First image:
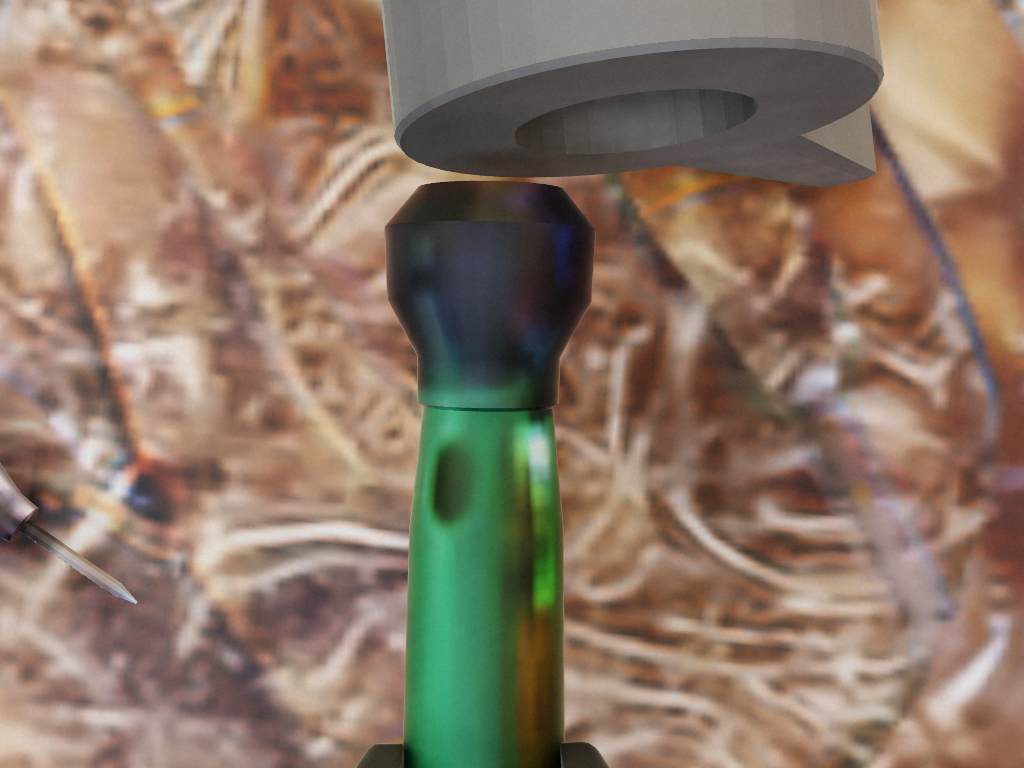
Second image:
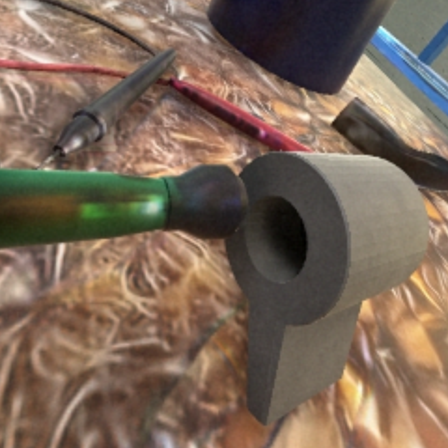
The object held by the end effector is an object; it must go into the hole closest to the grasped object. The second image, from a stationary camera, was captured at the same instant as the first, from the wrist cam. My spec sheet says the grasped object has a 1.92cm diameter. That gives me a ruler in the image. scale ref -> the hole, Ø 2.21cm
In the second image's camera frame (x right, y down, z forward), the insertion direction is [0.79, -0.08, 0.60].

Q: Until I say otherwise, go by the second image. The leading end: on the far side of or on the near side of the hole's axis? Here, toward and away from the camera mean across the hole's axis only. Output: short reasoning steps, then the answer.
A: The second image: leading end at (234, 201), hole at (273, 239)
The first image: leading end at (490, 188), hole at (634, 124)
Let g be the gap along the axis, d the offset away from the second image's camera, and s the offset downward in the second image
s ≈ -10.8 mm
In the second image it looks 8.2 mm out along the axis: 0.73 g + 0.68 d + 0.06 s = 8.2
In the first image it looks 4.0 mm out along the axis: 0.97 g + 0.17 d + 0.16 s = 4.0
Solving: g = 4.5 mm, d = 8.2 mm
Answer: Far side
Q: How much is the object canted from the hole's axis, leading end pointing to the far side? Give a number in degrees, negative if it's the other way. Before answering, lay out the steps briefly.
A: If it were straight, the object would be seen about 53° from end-on
It's seen about 61° from end-on
Its tail end leans 61 - 53 = 8° to the far side, so its leading end points to the near side
Answer: -8
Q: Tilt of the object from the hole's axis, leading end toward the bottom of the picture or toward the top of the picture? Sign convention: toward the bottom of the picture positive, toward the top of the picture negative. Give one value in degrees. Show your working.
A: Leading end at (234, 201)
30 mm back along its center line: (115, 205)
If it were straight, that would be at (120, 209)
The difference has a component of 5.9 px toward the top of the picture
At about 4.66 px/mm, that's 5.9 / 4.66 = 1.3 mm
Its tail end leans asin(1.3 / 30) = 2° that way, so its leading end points toward the bottom of the picture
Answer: 2
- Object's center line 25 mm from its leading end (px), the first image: (487, 460)
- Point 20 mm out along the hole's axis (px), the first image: (656, 343)
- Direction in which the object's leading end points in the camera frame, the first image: [0.01, -1.00, -0.06]
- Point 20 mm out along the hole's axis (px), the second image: (205, 250)
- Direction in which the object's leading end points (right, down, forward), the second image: [0.87, -0.05, 0.49]
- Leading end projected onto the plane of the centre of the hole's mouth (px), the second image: (247, 200)
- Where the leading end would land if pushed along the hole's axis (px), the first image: (486, 140)
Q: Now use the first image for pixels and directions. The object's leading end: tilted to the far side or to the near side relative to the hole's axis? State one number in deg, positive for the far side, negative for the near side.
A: -4
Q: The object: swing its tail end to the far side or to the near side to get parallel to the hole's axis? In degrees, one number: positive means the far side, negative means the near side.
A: -4
